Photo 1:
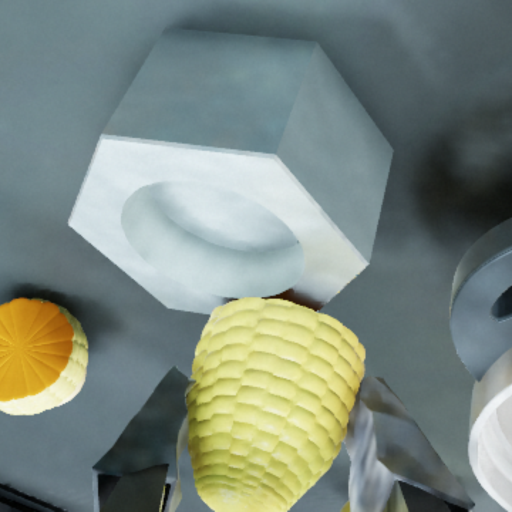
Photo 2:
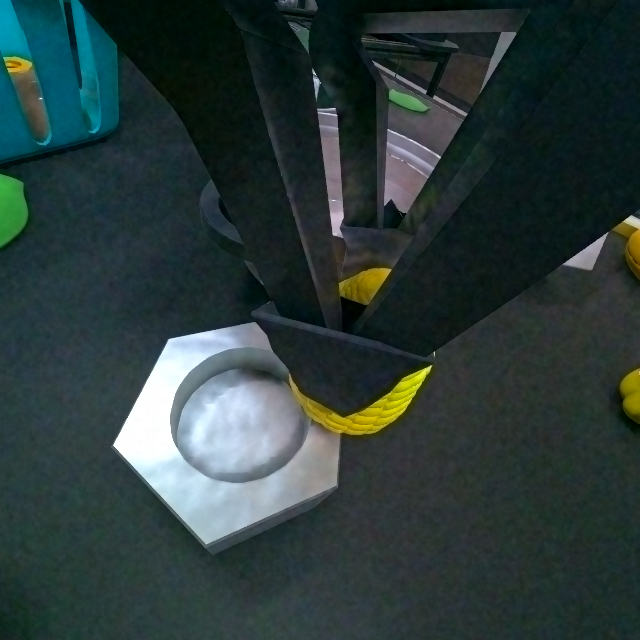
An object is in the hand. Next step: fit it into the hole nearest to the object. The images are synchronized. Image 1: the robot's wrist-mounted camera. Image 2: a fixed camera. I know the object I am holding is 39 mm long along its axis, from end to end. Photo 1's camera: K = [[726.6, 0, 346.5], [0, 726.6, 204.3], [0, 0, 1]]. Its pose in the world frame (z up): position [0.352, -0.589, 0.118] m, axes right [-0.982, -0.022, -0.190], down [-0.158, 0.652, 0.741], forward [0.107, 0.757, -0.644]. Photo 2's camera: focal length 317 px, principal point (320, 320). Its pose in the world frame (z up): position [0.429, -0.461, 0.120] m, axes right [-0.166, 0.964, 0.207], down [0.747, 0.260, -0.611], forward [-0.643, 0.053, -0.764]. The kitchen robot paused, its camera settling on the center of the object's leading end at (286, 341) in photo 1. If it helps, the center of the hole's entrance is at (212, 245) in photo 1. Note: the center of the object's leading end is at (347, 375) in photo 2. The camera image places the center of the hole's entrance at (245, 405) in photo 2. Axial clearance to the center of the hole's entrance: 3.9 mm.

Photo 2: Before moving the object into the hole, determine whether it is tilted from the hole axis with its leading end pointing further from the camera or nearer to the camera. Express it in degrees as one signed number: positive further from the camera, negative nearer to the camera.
0
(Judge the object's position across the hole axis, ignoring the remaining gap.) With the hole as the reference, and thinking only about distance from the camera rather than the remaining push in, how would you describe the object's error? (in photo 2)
Further from the camera than the target
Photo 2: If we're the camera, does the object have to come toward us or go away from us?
toward us
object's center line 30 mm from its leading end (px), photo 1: (250, 471)
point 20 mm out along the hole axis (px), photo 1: (179, 328)
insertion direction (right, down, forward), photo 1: [0.19, -0.74, 0.64]
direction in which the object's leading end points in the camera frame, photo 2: [-0.22, 0.61, 0.76]
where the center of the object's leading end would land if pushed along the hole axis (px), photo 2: (344, 381)
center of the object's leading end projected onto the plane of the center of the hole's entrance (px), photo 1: (290, 327)
